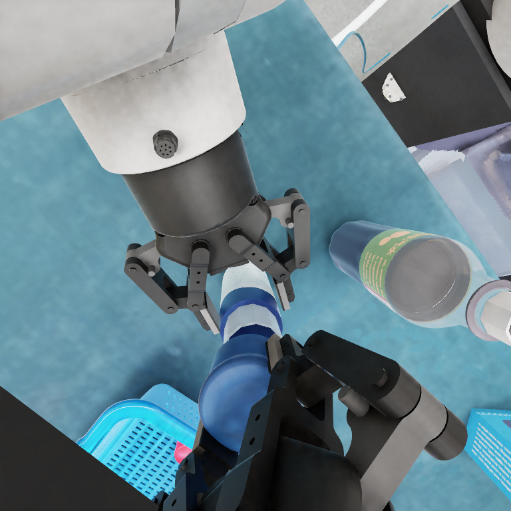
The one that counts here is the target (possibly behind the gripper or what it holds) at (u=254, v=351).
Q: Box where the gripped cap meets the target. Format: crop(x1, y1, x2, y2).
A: crop(180, 320, 330, 470)
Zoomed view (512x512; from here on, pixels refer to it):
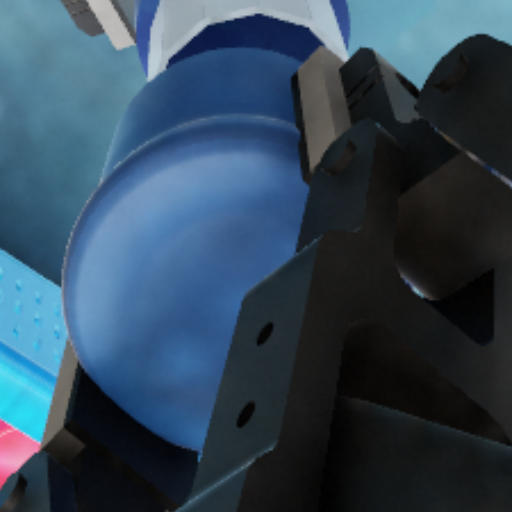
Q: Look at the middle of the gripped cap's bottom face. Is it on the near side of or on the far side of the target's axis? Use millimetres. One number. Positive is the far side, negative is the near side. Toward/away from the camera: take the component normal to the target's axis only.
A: 3
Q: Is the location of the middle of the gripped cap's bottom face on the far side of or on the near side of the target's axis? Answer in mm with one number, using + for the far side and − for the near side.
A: 3
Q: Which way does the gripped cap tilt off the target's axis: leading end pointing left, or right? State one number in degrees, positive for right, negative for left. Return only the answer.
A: 3.2
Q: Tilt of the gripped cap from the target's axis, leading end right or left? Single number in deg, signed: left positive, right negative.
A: -3.2
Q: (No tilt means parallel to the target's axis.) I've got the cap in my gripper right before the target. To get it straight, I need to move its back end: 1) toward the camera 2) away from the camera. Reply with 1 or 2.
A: 2
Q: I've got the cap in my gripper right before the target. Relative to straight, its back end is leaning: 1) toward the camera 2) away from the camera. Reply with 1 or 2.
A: 1
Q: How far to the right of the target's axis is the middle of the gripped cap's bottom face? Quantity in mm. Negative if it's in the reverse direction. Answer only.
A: -4
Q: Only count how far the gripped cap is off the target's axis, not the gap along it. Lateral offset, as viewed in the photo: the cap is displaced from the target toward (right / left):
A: Left
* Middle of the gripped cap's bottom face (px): (240, 174)
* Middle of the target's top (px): (253, 107)
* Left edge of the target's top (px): (147, 121)
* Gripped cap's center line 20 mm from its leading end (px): (238, 236)
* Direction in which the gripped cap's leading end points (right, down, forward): [0.00, -0.14, 0.99]
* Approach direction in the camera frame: [-0.07, -0.18, 0.98]
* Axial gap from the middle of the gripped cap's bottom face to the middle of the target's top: 17 mm
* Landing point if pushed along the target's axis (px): (235, 125)
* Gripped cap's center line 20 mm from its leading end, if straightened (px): (246, 241)
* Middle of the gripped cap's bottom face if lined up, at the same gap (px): (260, 154)
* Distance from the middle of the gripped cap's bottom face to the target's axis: 5 mm
